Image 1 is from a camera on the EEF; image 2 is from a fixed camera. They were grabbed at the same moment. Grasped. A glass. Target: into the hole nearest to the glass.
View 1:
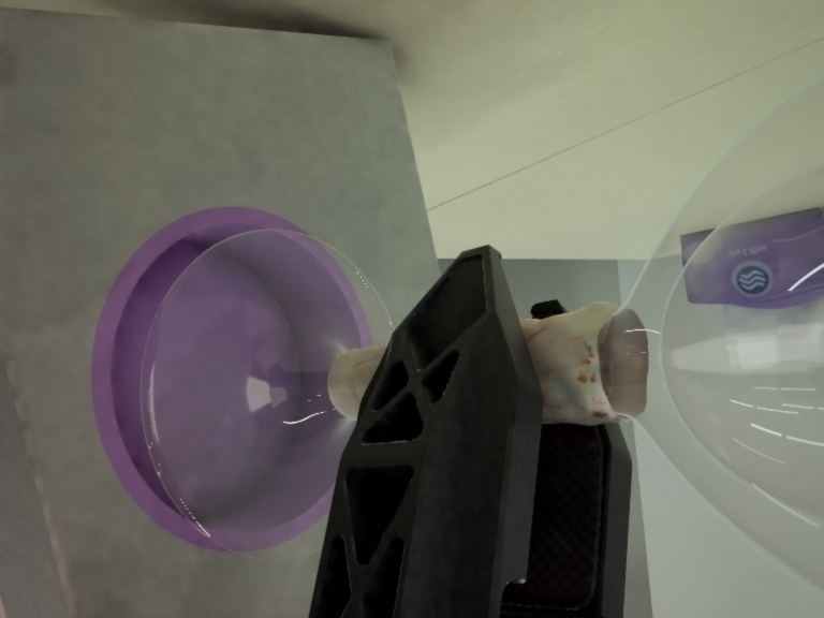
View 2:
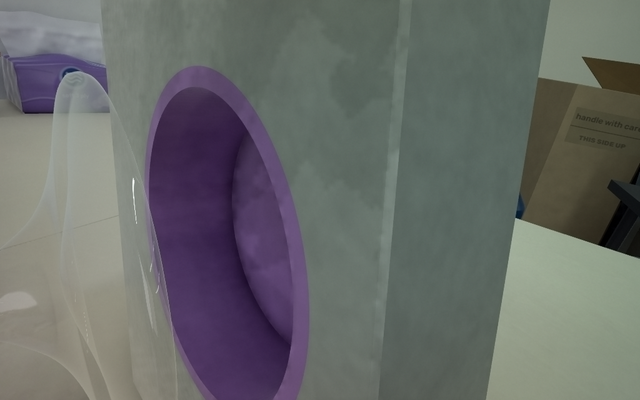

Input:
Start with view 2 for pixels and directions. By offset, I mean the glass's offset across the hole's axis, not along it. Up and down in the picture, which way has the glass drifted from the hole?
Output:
Down
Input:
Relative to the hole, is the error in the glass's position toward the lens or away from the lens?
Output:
Toward the lens
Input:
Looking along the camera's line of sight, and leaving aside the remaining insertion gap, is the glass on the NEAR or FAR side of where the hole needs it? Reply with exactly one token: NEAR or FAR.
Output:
NEAR
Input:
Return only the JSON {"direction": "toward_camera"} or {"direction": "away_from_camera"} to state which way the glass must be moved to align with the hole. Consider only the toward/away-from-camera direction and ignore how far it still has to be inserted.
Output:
{"direction": "away_from_camera"}
